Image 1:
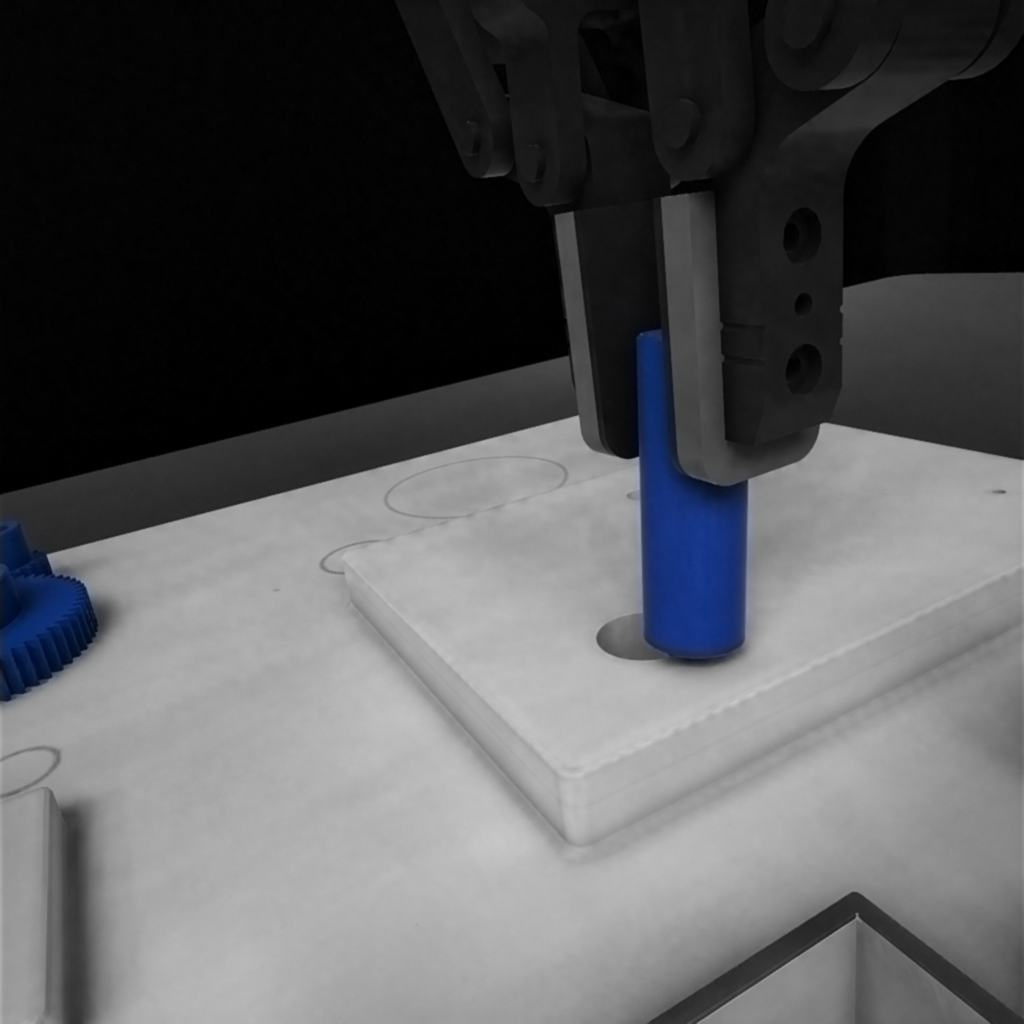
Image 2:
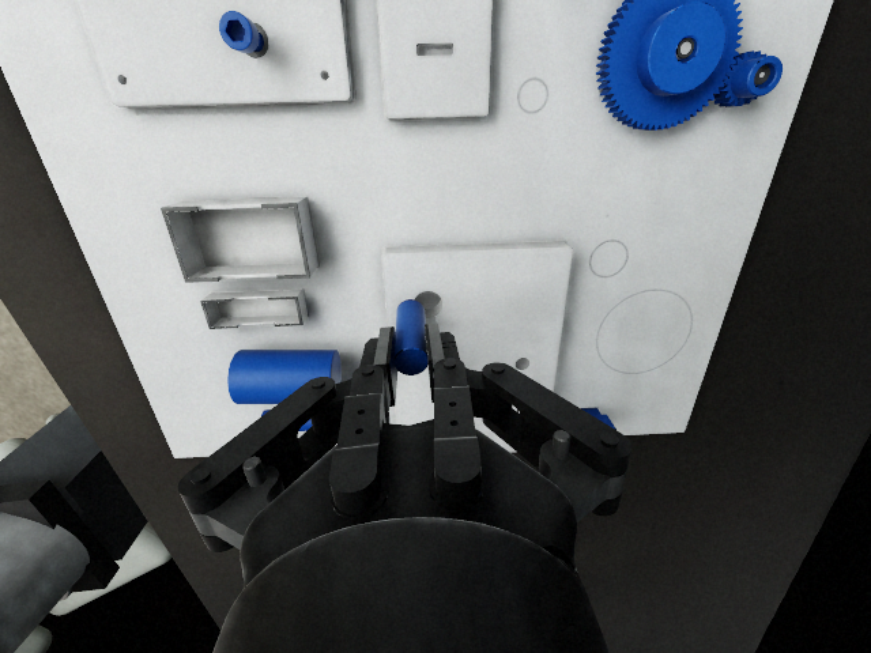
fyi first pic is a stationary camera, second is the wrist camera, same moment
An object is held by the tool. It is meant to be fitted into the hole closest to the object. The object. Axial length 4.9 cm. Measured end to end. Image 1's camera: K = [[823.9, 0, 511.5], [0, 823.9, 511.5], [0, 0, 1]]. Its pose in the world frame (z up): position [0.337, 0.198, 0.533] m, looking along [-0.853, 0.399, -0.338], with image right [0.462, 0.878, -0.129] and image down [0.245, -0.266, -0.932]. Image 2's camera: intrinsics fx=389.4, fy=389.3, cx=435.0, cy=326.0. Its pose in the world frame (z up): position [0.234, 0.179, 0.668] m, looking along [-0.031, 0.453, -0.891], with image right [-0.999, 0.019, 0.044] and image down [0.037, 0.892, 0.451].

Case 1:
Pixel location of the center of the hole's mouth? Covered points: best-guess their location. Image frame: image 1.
[645, 634]
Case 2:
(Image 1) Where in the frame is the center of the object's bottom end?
[693, 636]
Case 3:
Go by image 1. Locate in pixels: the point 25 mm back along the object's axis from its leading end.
[693, 489]
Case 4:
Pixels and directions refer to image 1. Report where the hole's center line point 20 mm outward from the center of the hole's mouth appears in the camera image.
[636, 527]
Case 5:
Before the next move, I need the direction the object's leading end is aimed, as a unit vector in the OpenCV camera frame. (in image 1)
[0.07, 0.95, 0.29]
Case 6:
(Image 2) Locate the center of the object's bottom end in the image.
[410, 311]
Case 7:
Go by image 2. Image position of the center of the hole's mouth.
[428, 304]
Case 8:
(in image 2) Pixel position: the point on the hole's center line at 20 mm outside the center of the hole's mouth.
[429, 320]
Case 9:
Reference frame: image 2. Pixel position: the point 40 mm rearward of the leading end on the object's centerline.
[411, 351]
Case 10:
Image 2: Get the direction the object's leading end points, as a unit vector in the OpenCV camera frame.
[-0.06, -0.52, 0.85]
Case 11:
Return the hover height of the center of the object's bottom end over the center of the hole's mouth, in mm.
2.9 mm
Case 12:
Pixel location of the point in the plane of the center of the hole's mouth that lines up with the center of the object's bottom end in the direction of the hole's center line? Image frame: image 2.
[410, 309]
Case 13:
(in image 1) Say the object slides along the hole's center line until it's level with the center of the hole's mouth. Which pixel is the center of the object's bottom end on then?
[694, 652]
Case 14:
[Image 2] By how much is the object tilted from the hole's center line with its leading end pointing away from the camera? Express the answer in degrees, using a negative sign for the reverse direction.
-4
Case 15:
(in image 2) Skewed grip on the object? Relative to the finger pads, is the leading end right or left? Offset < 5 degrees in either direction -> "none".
none
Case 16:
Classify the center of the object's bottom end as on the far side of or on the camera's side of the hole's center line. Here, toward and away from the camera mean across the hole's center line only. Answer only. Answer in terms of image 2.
Far side
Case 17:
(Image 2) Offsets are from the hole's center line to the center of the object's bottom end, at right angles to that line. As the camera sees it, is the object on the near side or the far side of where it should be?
the far side
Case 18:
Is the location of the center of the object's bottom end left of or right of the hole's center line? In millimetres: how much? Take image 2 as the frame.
Left, 10.1 mm
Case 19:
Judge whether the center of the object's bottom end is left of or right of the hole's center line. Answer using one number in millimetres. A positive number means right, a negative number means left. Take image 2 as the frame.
-10.1
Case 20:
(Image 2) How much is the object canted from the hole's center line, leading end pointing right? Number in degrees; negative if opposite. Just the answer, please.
-1
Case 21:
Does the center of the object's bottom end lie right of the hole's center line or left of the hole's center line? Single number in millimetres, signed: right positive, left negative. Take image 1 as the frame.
8.0
